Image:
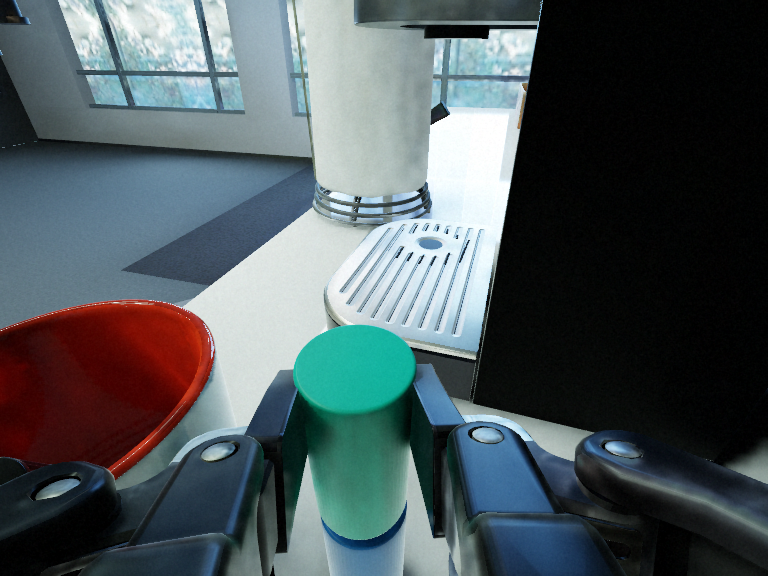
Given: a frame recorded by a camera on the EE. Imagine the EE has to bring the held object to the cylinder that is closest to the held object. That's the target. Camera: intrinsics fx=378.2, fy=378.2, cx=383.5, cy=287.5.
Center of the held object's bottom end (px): (362, 491)
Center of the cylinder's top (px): (363, 500)
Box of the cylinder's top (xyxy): [319, 460, 407, 549]
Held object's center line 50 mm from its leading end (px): (356, 387)
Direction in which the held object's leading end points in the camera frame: [-0.01, 0.82, 0.57]
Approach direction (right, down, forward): [0.00, 0.85, 0.53]
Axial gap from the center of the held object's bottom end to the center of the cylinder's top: 0.0069 m
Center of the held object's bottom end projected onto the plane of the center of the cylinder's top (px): (362, 502)
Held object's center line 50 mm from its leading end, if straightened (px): (355, 381)
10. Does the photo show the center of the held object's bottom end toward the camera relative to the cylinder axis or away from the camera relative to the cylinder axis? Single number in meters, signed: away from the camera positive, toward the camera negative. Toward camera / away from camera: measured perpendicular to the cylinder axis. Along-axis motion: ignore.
-0.0008
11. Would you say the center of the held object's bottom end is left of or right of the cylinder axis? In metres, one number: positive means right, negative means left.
-0.0003
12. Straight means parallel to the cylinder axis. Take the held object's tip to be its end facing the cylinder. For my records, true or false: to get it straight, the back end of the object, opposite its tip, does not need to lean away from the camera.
False
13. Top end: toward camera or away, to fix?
away
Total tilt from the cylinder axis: 2°
